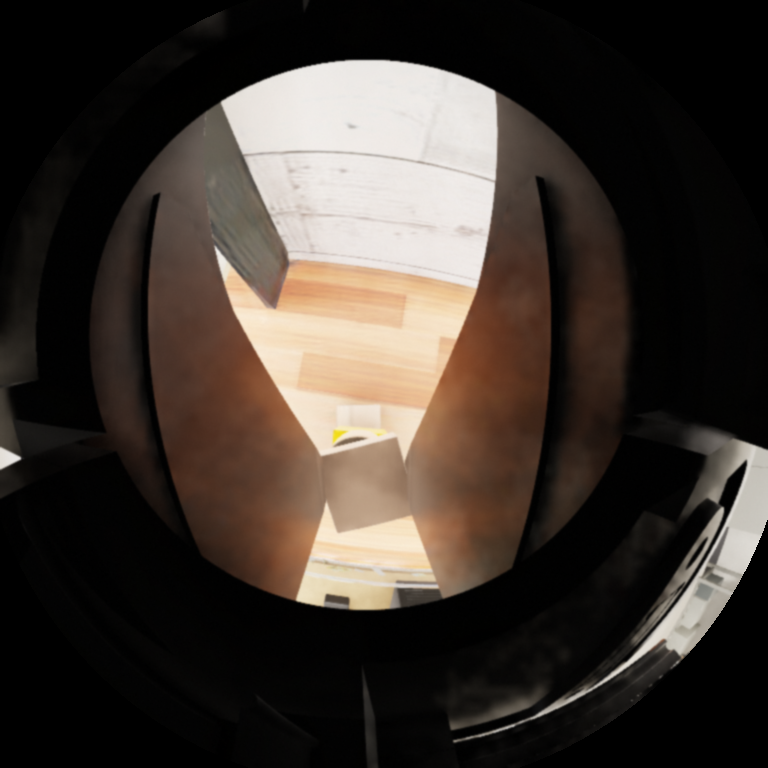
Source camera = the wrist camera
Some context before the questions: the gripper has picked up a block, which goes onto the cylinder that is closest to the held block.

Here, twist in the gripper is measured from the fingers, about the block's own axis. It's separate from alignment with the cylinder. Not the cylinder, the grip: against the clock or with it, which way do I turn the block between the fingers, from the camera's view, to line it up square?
with
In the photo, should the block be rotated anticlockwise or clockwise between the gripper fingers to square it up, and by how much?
It should be rotated 13° clockwise between the fingers.
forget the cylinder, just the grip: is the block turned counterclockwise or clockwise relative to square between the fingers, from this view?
counterclockwise
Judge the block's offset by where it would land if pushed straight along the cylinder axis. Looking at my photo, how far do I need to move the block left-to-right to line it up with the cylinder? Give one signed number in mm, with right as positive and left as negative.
-3.2 mm
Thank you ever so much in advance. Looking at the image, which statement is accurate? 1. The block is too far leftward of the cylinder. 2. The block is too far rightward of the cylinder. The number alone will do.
2
